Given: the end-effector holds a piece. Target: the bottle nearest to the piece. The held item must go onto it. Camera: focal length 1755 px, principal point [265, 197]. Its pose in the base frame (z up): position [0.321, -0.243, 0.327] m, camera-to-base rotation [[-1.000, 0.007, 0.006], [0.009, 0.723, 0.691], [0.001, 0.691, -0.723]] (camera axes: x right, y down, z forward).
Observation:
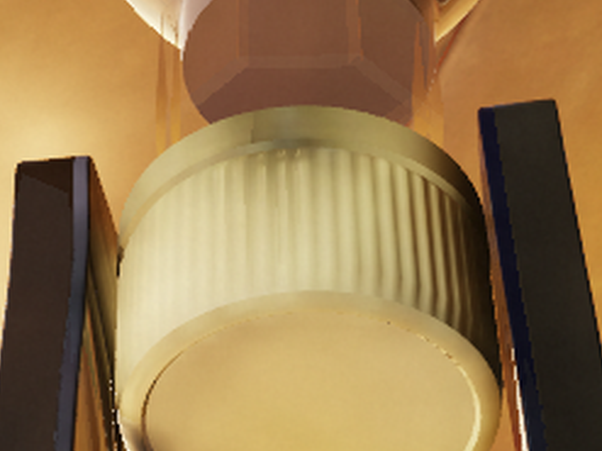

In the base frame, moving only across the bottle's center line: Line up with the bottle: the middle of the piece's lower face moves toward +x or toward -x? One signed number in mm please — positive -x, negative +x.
0.0
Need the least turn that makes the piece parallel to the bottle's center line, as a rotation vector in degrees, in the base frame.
[1, 0, 0]
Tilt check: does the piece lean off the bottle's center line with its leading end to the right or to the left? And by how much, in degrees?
0 degrees
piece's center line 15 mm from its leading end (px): [305, 373]
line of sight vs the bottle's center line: 43 degrees
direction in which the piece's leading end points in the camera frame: [0.00, -0.70, 0.72]
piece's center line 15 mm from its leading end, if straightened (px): [305, 372]
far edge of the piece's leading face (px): [305, 365]
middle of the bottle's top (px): [300, 165]
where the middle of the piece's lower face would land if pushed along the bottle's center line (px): [301, 187]
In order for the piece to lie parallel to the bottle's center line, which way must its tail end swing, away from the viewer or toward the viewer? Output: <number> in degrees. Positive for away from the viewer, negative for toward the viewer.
-1
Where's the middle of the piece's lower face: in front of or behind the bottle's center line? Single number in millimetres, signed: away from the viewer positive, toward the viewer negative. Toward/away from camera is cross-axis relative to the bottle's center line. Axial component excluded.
2.8
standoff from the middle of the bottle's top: 7.5 mm
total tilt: 1 degree
